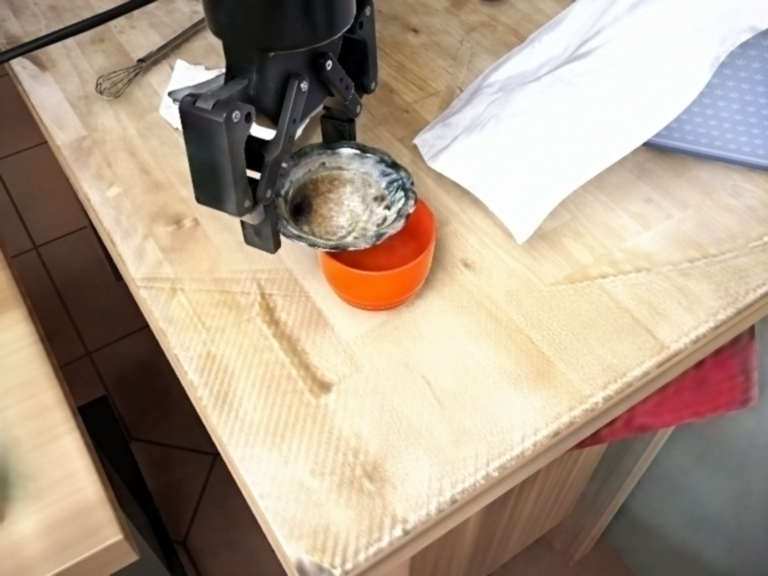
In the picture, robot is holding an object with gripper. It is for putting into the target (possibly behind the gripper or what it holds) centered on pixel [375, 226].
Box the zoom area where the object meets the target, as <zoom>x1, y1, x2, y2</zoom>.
<zoom>260, 60, 570, 370</zoom>
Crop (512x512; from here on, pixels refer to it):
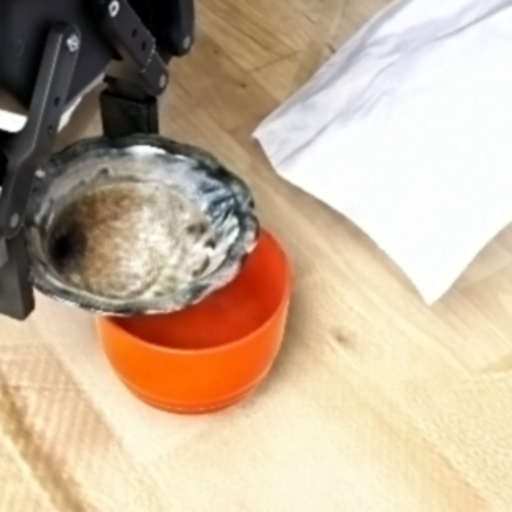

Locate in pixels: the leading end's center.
x=133, y=273

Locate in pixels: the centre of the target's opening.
x=190, y=275

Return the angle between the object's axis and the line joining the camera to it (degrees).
44 degrees

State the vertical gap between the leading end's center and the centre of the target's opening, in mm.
0.7 mm

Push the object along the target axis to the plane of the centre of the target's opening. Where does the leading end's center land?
x=133, y=274

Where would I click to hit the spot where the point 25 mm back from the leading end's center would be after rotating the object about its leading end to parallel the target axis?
x=130, y=224

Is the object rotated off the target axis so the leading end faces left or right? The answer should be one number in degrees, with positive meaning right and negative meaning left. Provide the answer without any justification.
-1

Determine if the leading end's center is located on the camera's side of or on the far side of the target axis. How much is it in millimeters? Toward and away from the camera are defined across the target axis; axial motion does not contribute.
far side, 0.9 mm

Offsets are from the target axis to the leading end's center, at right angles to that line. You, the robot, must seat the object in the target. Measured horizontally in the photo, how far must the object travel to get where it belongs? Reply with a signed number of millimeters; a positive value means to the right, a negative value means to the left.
+21.2 mm
